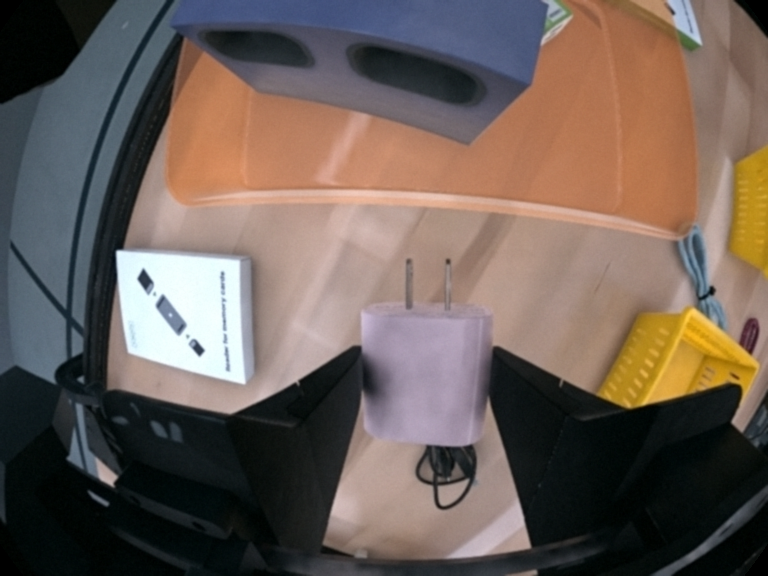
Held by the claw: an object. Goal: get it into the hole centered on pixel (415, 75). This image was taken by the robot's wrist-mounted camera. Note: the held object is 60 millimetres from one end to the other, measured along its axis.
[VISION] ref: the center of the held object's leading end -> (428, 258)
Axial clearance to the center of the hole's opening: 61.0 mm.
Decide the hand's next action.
Tilt the object's tail end 18° left and 7° to the far side, pivoting on its leading end. Shift the object 23.6 mm left and 6.5 mm to the far side. Then guide it straight in.

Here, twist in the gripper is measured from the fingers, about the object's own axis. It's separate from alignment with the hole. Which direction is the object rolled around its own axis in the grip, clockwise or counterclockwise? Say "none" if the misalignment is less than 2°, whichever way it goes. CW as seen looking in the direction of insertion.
counterclockwise

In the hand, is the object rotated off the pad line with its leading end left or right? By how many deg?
0°

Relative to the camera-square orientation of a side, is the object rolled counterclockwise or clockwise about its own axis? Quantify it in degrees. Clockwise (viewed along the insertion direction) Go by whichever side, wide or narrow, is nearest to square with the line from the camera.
counterclockwise, 6°
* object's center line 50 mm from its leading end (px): (425, 401)
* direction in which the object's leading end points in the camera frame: [0.00, -1.00, -0.10]
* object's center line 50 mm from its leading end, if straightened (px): (382, 387)
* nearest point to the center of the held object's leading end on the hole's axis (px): (362, 234)
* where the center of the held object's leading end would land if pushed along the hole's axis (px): (482, 90)
